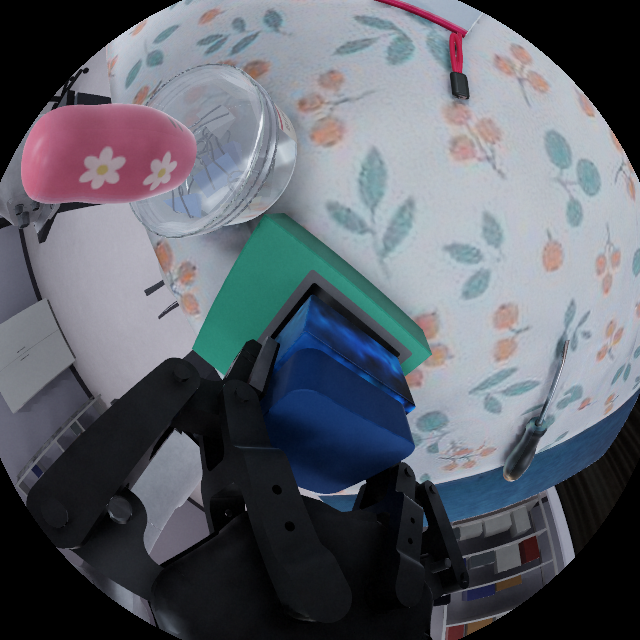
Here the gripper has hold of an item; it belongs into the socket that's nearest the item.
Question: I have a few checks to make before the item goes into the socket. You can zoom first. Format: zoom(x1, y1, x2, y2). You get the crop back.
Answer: zoom(130, 180, 460, 510)
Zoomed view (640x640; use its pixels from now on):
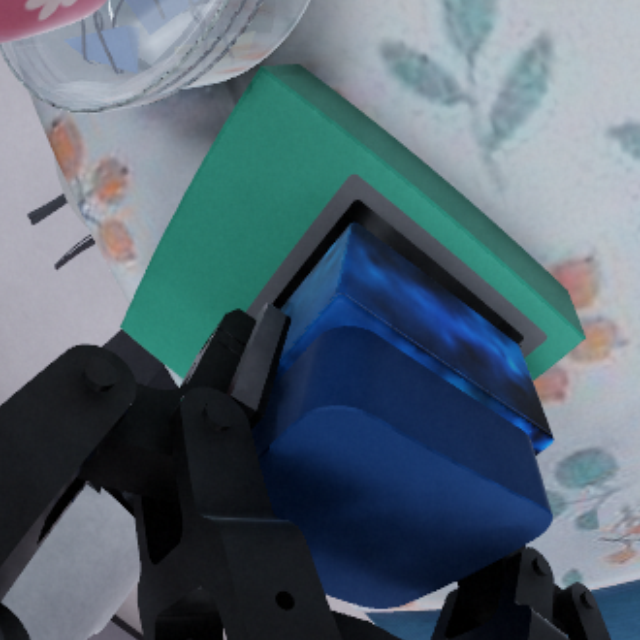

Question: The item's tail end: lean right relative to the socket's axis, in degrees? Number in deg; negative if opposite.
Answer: +8.5

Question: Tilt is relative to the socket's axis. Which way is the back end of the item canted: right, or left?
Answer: It's canted right.

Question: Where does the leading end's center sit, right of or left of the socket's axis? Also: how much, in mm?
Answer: Right, 0.9 mm

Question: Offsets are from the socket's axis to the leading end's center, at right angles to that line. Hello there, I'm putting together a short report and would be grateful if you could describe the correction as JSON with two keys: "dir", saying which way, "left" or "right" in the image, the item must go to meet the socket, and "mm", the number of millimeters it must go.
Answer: {"dir": "left", "mm": 0.9}

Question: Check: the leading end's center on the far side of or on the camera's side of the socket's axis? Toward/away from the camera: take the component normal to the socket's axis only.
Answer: Far side

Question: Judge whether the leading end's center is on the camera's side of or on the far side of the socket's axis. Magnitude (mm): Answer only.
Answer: Far side, 2.5 mm
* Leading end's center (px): (373,360)
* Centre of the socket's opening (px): (376,340)
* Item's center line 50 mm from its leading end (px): (366,499)
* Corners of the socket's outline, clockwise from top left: (356,197), (525,338), (390,443), (244,339)
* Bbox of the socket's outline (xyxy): [244, 197, 525, 443]
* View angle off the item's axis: 37.2°
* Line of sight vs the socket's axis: 35.3°
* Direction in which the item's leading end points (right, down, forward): [0.04, -0.44, 0.90]
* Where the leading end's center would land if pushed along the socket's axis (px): (377,348)
